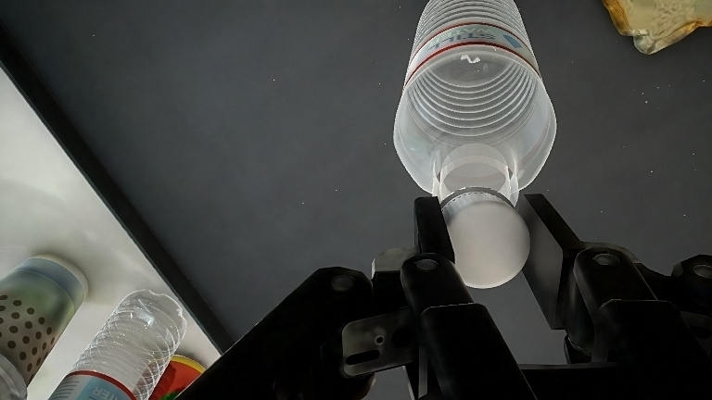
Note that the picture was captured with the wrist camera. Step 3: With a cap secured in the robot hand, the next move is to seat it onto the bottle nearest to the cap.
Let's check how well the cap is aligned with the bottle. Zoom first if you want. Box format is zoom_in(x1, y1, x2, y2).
zoom_in(360, 100, 570, 310)
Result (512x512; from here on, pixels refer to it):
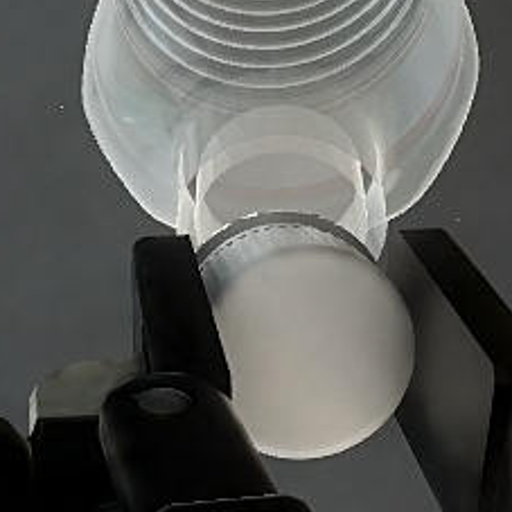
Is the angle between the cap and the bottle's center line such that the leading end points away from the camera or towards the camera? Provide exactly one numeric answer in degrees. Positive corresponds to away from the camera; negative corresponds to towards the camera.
18
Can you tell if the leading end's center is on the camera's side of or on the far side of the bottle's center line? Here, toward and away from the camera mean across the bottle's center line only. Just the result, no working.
far side
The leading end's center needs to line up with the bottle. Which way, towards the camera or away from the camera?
towards
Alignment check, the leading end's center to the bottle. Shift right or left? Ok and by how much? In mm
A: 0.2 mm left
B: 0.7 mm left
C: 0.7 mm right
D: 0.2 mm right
C
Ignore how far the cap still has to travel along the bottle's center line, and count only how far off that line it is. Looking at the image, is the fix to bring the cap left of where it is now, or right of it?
The fix is to bring it right.
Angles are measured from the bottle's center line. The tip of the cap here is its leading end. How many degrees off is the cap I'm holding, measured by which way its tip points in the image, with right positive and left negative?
-10°
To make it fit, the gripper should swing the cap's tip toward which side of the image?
Right
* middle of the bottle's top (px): (280, 227)
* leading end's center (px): (277, 317)
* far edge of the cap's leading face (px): (287, 421)
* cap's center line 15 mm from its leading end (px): (302, 352)
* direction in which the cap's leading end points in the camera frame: [0.01, -0.21, 0.98]
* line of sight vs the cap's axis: 19°
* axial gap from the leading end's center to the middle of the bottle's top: 13.7 mm
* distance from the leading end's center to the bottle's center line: 4.9 mm
